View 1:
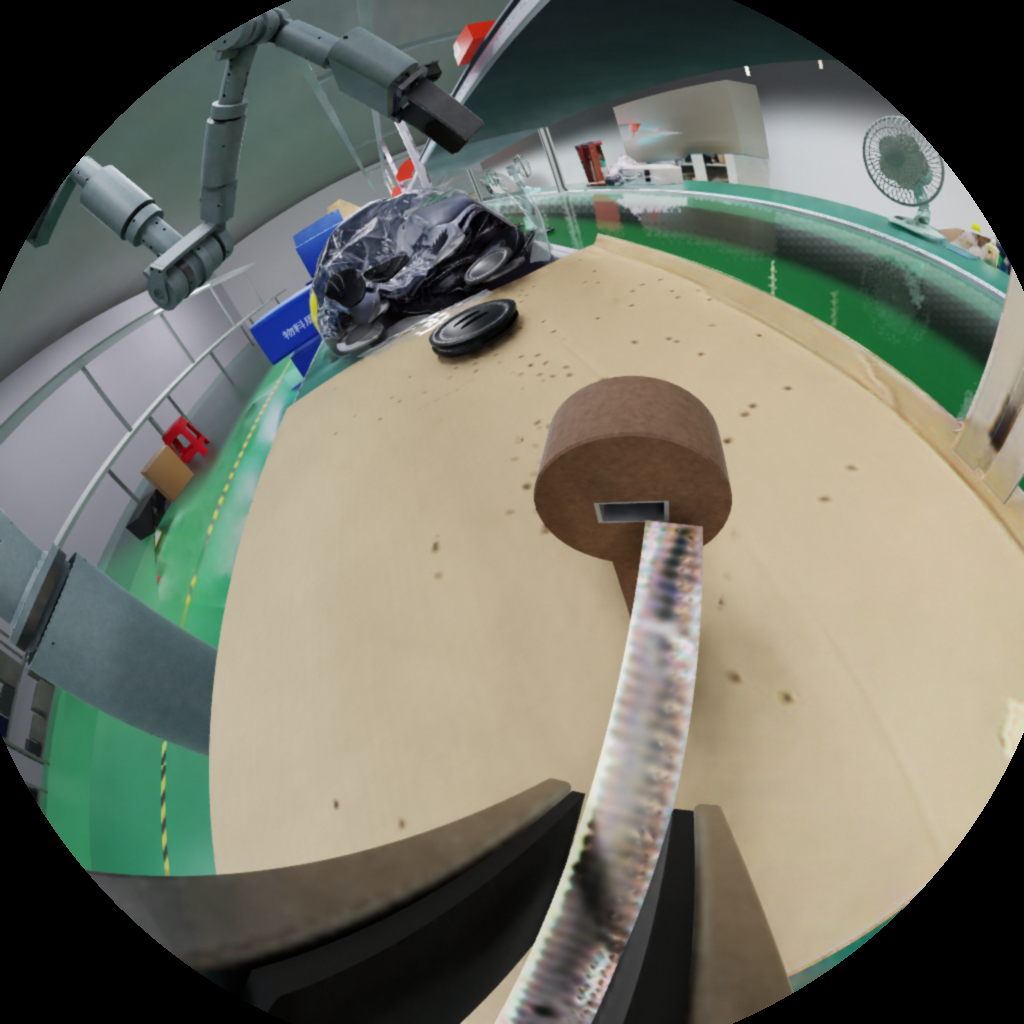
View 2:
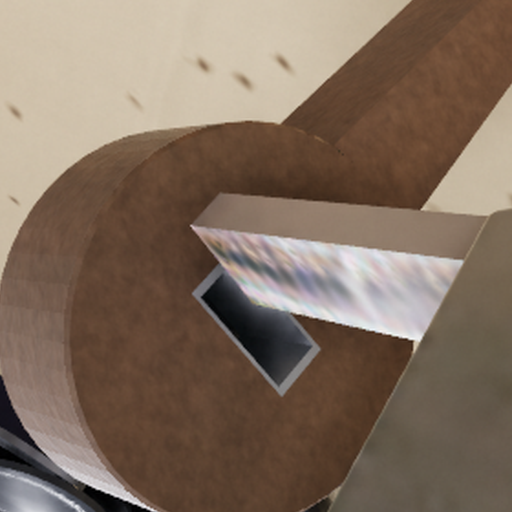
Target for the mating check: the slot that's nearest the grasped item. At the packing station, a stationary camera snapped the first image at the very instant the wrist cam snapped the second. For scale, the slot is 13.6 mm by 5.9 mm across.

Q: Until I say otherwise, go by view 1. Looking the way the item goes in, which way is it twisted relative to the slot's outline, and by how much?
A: Counterclockwise, 2°
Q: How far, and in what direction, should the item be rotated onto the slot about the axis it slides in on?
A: 2 degrees clockwise
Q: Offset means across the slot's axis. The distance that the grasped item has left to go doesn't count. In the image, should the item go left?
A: Yes
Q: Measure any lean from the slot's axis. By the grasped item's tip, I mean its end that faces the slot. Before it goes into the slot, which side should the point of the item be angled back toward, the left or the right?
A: It should be angled back toward the left.
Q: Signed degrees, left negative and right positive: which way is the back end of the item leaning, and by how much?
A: -5°
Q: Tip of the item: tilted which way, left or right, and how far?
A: 5° to the right
